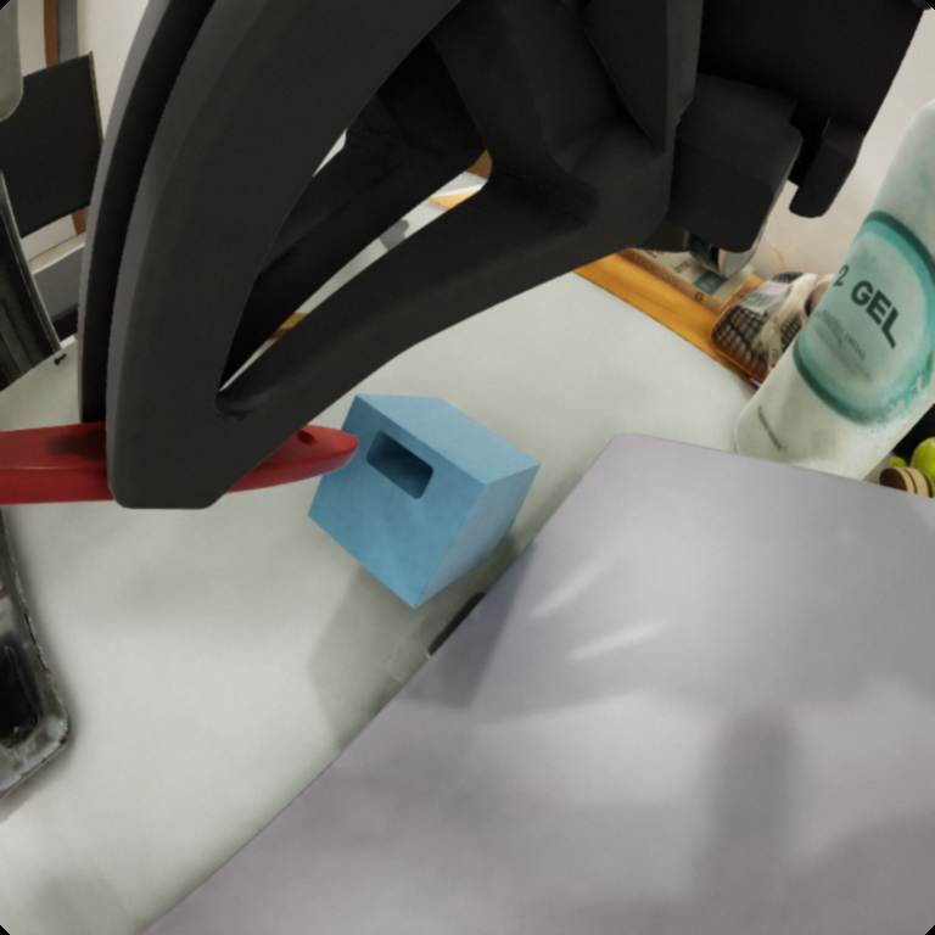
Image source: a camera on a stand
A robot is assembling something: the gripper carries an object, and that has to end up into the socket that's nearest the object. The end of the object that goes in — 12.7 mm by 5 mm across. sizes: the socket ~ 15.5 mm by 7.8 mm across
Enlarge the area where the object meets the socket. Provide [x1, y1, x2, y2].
[230, 330, 460, 560]
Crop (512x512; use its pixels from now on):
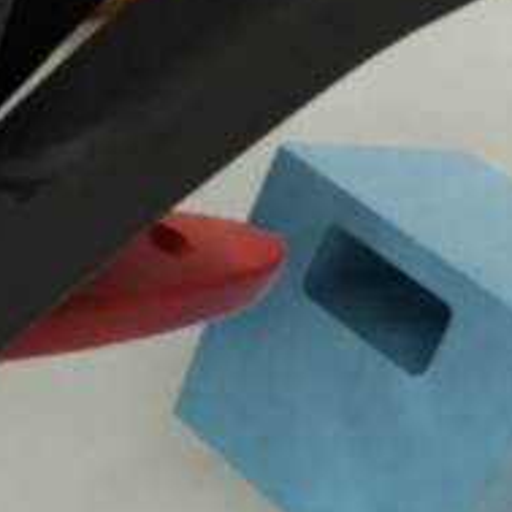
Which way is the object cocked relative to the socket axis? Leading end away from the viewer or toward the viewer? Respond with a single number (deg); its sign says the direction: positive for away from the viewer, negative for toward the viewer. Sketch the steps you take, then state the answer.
If it were straight, the object would be seen about 40° from end-on
It's seen about 39° from end-on
Its rear end leans 40 - 39 = 1° toward the viewer, so its leading end points away from the viewer
So: 1
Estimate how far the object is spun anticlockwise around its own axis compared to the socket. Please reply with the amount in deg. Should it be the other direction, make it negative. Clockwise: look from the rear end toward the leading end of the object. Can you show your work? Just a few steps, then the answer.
Across its leading end, its midline runs from (258, 282) to (285, 238)
Matched to the socket, that would run from (261, 284) to (283, 236)
So it's rolled about 7° clockwise
So: -7
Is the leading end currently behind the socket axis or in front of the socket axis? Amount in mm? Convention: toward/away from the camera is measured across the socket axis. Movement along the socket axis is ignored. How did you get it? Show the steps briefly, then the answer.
Leading end at (271, 260), socket at (374, 299)
Gap along the axis ≈ 5.7 mm
Pushed straight in, it lands at (310, 256)
Its miss has a component of 56.2 px away from the viewer
Scale that way ≈ 8.73 px/mm
Offset = 56.2 / 8.73 = 6.4 mm
So: Behind, 6.4 mm
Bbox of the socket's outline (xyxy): [298, 219, 457, 383]
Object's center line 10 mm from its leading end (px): (195, 264)
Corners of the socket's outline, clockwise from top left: (330, 219), (457, 310), (420, 383), (298, 289)
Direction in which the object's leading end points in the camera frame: [0.41, -0.06, 0.91]
